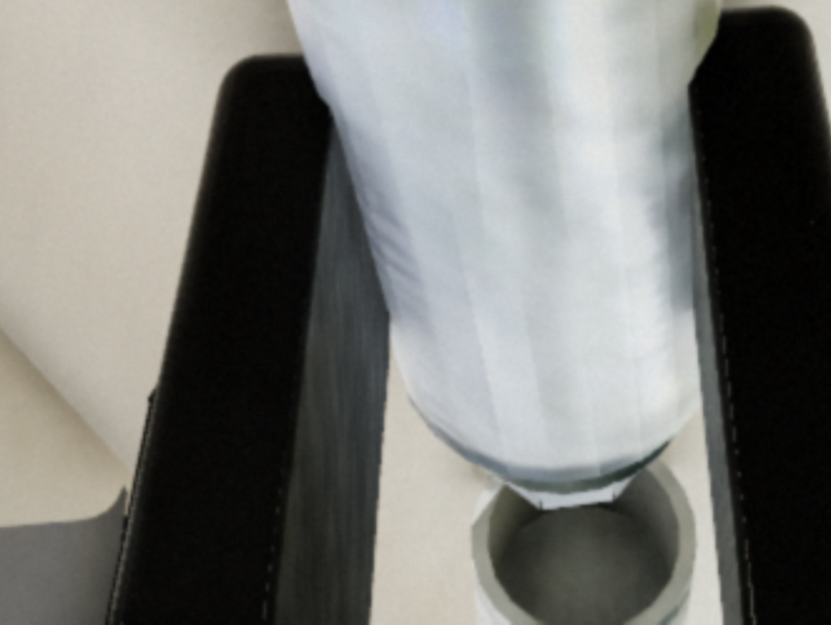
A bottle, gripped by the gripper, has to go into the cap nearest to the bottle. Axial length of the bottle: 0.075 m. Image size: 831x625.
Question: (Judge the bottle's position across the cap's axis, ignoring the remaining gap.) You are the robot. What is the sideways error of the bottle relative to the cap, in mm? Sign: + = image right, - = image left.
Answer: -1 mm

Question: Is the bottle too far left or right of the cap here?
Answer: left

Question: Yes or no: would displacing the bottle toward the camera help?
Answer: Yes

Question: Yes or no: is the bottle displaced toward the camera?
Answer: No

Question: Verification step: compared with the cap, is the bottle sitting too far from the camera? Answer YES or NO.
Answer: YES

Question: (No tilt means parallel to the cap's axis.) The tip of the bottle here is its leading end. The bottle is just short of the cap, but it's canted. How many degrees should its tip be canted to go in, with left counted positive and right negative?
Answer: +4°

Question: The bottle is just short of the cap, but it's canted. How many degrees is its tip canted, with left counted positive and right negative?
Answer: -4°

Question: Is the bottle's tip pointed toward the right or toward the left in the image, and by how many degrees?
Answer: Toward the right, 4°
